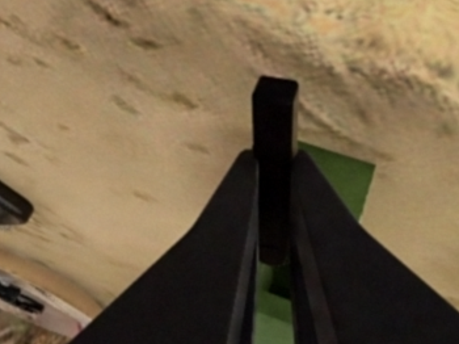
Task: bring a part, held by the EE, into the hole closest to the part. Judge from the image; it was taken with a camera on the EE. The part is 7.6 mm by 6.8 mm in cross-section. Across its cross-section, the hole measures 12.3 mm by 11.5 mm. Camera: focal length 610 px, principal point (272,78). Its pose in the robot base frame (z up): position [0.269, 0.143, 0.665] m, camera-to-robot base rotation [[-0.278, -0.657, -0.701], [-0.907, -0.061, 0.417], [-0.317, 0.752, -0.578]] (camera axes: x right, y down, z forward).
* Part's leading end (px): (275,253)
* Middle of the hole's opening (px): (288,272)
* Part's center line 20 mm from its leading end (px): (275,192)
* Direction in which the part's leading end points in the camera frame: [0.00, 0.76, 0.65]
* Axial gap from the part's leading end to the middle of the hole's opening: 11.9 mm
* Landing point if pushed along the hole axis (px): (275,273)

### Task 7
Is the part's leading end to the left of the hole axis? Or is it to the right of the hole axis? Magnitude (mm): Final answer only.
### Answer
3.0 mm left

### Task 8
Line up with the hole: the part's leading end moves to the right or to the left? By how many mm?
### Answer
3.0 mm right

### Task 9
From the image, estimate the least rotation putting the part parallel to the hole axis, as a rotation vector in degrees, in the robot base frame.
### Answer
[-3, -11, -4]

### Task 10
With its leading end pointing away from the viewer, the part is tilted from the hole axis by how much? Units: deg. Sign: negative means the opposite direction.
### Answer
-12

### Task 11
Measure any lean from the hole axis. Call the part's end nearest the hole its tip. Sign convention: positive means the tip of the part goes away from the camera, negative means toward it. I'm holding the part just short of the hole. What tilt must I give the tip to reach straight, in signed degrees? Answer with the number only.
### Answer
12

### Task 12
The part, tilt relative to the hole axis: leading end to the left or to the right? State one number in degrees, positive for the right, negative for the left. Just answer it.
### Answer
1

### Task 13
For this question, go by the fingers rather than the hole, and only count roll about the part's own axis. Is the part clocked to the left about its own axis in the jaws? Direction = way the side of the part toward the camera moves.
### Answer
Yes

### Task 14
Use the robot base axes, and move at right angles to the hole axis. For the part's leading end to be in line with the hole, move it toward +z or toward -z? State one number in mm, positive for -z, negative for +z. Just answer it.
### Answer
1.2

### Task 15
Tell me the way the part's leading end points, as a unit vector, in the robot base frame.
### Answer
[-0.96, 0.22, 0.20]

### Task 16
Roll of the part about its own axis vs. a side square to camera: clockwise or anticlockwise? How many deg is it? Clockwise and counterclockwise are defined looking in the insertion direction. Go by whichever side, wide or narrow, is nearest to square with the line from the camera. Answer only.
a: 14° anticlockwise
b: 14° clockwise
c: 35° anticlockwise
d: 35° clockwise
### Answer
b

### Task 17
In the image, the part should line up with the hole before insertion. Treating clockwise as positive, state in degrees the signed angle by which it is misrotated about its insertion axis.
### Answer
-6°

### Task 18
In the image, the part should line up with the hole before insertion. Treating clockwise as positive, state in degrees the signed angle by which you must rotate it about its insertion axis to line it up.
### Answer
+6°
